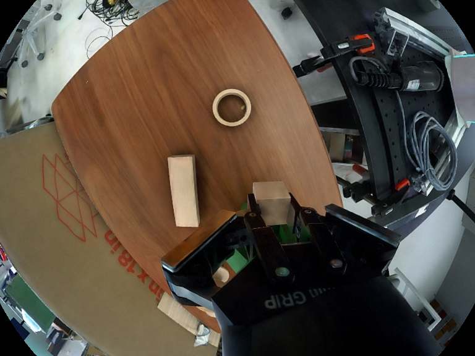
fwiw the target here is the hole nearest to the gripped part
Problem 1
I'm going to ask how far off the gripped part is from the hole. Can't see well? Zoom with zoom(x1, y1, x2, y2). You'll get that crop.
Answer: zoom(230, 160, 330, 260)
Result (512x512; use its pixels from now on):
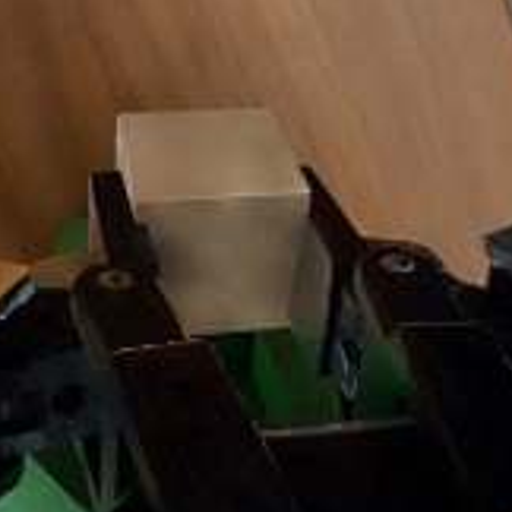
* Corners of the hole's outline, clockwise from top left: (95, 328), (256, 322), (298, 421), (108, 432)
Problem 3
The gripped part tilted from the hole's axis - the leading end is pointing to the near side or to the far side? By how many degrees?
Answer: 10° to the far side
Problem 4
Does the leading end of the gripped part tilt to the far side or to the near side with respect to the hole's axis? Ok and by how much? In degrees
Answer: 10° to the far side
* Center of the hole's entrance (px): (190, 373)
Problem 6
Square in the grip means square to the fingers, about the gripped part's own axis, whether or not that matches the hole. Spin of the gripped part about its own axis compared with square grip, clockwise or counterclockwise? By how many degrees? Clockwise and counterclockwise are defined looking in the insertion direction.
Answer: 0°
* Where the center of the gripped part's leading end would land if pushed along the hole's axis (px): (192, 350)
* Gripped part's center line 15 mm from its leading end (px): (203, 215)
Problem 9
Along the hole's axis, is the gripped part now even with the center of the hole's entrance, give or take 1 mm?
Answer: No
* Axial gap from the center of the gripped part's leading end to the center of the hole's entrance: 14.6 mm
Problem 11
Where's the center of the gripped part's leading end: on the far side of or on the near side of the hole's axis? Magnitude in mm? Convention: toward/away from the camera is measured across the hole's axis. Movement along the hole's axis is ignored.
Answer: 7.9 mm to the far side
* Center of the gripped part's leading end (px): (197, 283)
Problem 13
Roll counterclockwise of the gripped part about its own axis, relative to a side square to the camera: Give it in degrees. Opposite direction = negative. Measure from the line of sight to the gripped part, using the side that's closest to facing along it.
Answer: 13
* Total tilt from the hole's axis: 10°
